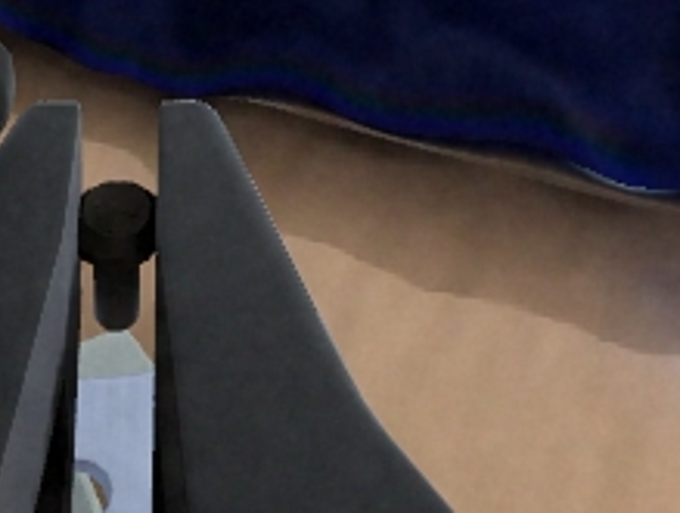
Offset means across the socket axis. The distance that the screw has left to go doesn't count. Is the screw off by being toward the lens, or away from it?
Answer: Away from the lens, 2.4 mm.
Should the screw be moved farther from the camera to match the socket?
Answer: No
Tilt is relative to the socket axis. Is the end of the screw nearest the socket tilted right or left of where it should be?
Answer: right
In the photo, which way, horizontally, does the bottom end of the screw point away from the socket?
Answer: Right
